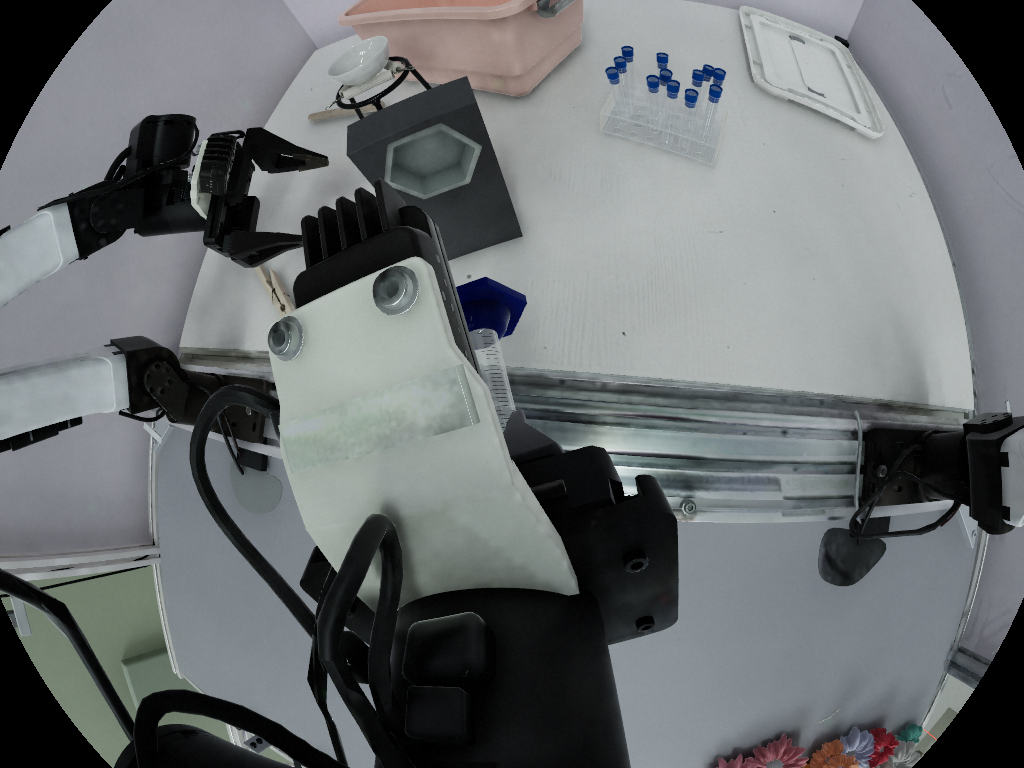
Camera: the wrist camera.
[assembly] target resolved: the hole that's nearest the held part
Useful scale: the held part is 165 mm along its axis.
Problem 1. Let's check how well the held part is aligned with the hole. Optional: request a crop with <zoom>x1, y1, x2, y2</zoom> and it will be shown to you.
<zoom>300, 50, 700, 450</zoom>
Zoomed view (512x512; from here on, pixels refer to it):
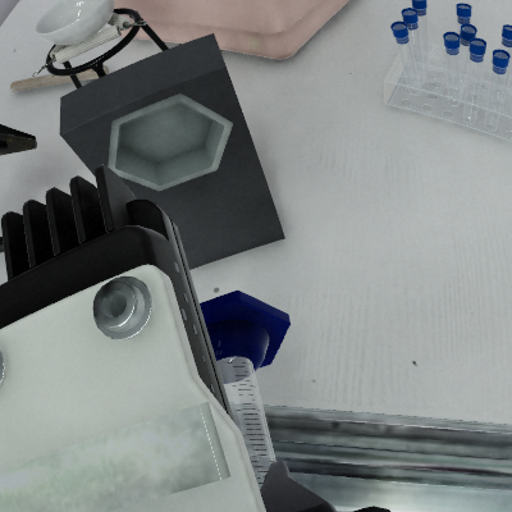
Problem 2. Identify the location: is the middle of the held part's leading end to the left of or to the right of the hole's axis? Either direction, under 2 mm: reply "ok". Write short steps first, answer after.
Leading end at (222, 336), hole at (168, 146)
Gap along the axis ≈ 118.3 mm
Pushed straight in, it lands at (180, 147)
Its miss has a component of 11.8 px right
Scale that way ≈ 1.86 px/mm
Offset = 11.8 / 1.86 = 6.3 mm
Answer: Right
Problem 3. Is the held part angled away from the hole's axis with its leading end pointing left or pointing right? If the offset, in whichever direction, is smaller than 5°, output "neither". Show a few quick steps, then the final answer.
Leading end at (222, 336)
30 mm back along its center line: (235, 396)
If it were straight, that would be at (238, 401)
The difference has a component of 1.5 px left
At about 2.48 px/mm, that's 1.5 / 2.48 = 0.6 mm
Its back end leans asin(0.6 / 30) = 1° that way, so its leading end points right
Answer: neither
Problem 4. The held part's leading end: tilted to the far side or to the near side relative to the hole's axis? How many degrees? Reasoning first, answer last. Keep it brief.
If it were straight, the held part would be seen about 66° from end-on
It's seen about 54° from end-on
Its back end leans 66 - 54 = 12° to the near side, so its leading end points to the far side
Answer: 12° to the far side
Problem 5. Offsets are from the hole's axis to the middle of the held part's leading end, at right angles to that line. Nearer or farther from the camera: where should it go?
nearer
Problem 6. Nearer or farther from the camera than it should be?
farther
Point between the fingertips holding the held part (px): (258, 485)
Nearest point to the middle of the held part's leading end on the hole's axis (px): (207, 337)
